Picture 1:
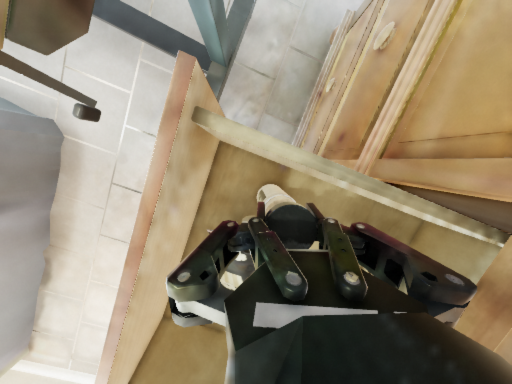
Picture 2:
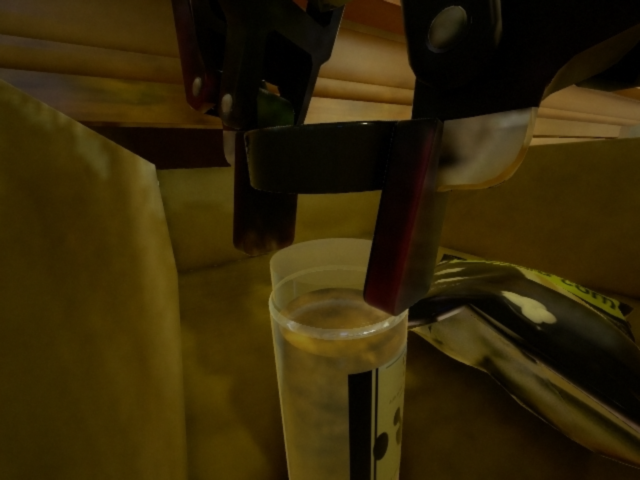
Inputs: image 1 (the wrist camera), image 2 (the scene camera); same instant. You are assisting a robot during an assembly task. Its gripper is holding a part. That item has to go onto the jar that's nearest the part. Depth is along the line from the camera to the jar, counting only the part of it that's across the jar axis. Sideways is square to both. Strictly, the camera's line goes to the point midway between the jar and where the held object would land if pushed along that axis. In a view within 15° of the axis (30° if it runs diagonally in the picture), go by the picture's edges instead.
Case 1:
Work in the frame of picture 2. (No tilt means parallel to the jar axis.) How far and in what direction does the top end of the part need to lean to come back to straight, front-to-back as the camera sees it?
4° away from the camera
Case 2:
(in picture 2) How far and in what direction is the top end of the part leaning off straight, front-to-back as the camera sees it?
4° toward the camera
